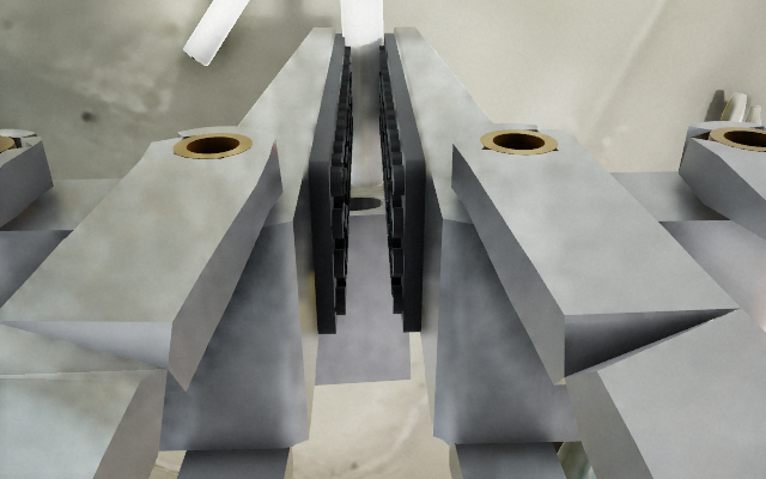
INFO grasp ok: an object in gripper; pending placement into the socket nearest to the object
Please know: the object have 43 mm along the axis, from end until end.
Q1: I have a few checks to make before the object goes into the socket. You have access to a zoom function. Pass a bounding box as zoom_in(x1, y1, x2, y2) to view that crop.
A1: zoom_in(250, 0, 480, 230)
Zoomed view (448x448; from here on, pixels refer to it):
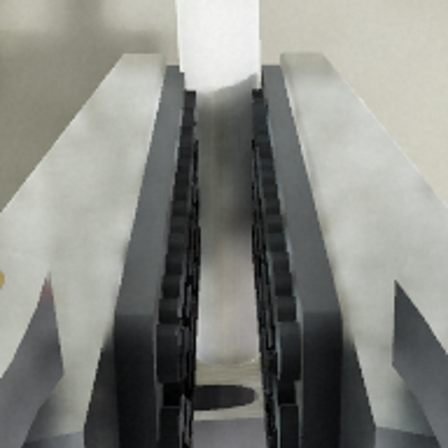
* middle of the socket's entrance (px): (197, 397)
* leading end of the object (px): (229, 353)
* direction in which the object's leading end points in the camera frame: [0.01, 0.80, 0.60]
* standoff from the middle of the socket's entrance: 3 mm
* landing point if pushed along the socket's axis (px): (230, 381)
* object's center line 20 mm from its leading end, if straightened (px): (220, 173)

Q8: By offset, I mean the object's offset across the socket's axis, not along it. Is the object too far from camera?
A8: Yes

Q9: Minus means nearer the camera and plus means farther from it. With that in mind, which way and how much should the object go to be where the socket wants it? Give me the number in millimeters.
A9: -7 mm

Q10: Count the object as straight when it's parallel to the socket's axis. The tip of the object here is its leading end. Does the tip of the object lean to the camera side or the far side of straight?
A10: It leans to the far side, by 20°.

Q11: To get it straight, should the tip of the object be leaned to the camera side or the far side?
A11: Lean it 20° to the camera side.

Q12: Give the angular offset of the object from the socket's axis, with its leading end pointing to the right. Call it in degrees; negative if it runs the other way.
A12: 0

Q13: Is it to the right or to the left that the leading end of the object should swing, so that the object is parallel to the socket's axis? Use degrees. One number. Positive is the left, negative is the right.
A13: 0
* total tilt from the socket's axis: 20°
